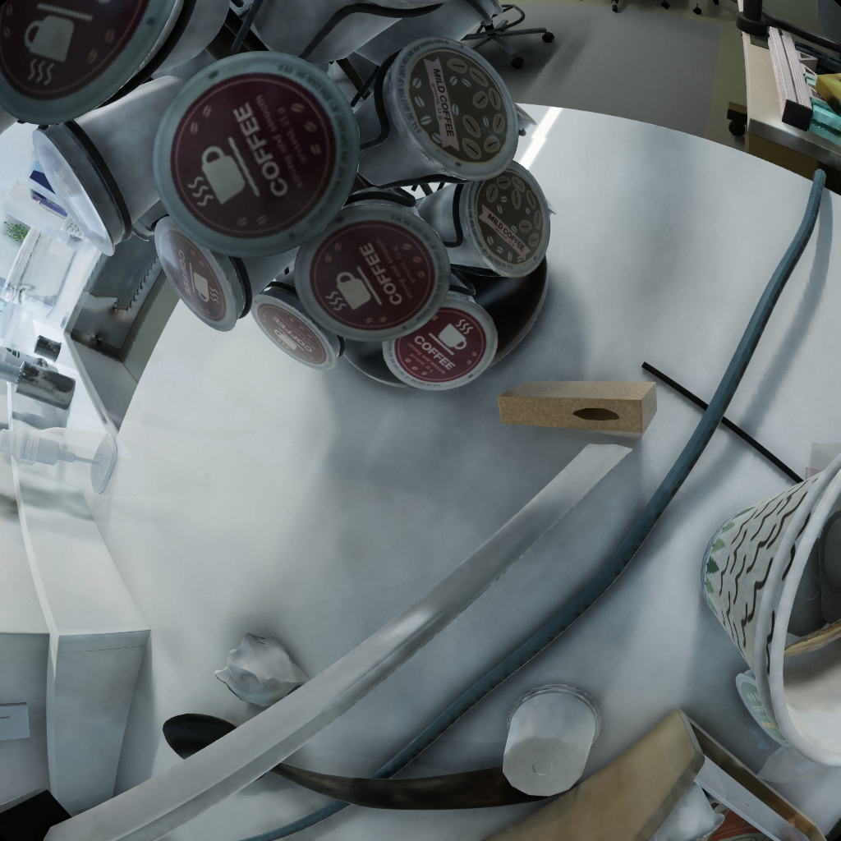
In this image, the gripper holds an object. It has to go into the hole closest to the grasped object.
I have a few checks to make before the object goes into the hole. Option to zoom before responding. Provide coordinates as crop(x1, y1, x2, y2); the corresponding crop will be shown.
crop(530, 370, 690, 530)
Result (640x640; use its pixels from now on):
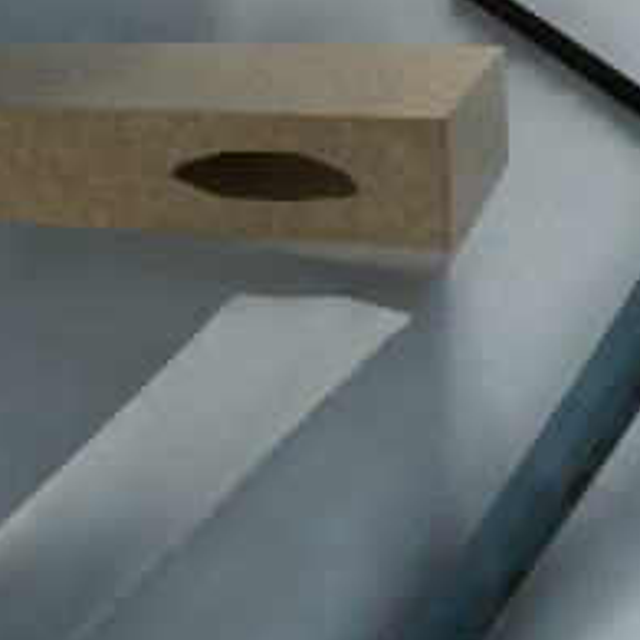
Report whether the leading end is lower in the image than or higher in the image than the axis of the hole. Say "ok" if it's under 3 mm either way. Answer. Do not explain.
Lower
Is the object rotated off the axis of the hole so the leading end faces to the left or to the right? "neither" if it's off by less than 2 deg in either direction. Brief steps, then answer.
Leading end at (322, 301)
50 mm back along its center line: (106, 574)
If it were straight, that would be at (61, 592)
The difference has a component of 39.5 px to the right
At about 15.48 px/mm, that's 39.5 / 15.48 = 2.6 mm
Its rear end leans asin(2.6 / 50) = 3° that way, so its leading end points to the left
So: Left
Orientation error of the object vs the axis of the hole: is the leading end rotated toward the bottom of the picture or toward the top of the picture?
Down
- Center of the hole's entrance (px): (262, 175)
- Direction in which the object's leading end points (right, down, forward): [0.64, -0.27, 0.72]
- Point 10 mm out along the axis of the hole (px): (221, 212)
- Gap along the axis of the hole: 2.3 mm
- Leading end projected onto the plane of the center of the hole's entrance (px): (330, 291)
